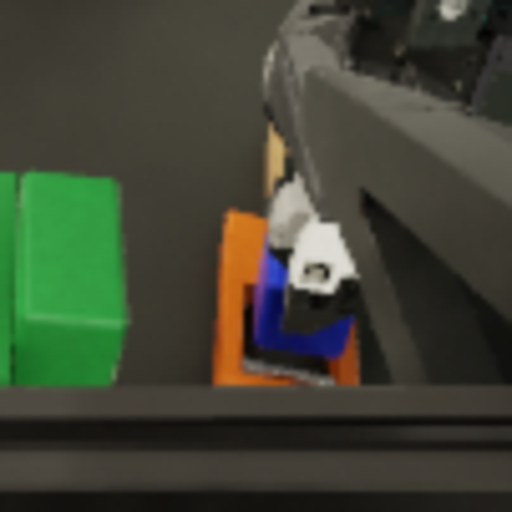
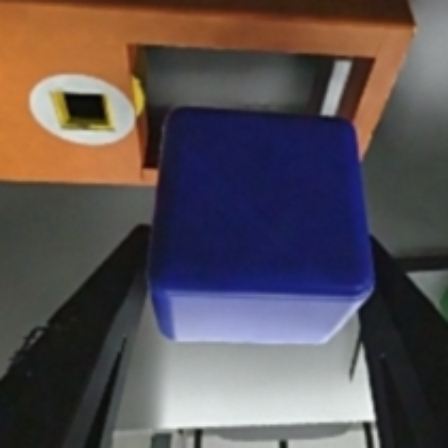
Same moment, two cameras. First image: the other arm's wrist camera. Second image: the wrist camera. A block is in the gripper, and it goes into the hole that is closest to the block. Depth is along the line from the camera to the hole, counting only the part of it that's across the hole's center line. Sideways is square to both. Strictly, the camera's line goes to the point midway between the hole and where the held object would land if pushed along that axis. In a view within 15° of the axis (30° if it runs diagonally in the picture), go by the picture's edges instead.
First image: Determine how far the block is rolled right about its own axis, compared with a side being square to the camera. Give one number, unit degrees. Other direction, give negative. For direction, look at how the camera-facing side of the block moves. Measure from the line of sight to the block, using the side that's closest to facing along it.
11
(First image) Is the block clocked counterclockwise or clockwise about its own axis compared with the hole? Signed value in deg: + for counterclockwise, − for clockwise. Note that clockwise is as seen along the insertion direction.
0
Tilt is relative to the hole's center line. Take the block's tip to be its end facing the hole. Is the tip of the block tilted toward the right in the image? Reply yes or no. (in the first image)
yes
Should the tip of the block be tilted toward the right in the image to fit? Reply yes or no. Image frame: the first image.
no
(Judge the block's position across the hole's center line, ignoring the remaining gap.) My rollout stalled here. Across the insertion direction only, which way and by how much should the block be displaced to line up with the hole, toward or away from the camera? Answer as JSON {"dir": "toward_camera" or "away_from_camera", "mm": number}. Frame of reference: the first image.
{"dir": "away_from_camera", "mm": 2.1}
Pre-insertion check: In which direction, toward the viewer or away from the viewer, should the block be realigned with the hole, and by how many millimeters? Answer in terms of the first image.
Away from the viewer, 2.1 mm
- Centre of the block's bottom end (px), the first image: (297, 322)
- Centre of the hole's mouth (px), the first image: (290, 335)
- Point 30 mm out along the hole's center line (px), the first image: (307, 291)
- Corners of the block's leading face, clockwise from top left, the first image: (256, 285), (337, 297), (341, 362), (254, 349)
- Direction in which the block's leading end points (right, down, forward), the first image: [-0.06, 0.81, 0.58]
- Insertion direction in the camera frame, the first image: [-0.15, 0.78, 0.60]
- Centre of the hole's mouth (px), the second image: (244, 119)
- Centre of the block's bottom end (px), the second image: (254, 154)
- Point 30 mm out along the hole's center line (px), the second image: (246, 220)
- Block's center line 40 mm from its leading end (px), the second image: (254, 320)
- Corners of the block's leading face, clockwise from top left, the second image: (169, 99), (354, 111), (318, 195), (175, 188)
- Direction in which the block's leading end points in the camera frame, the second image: [0.00, -0.85, 0.52]
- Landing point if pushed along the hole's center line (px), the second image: (253, 119)
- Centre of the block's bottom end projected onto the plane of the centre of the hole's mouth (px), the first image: (290, 338)
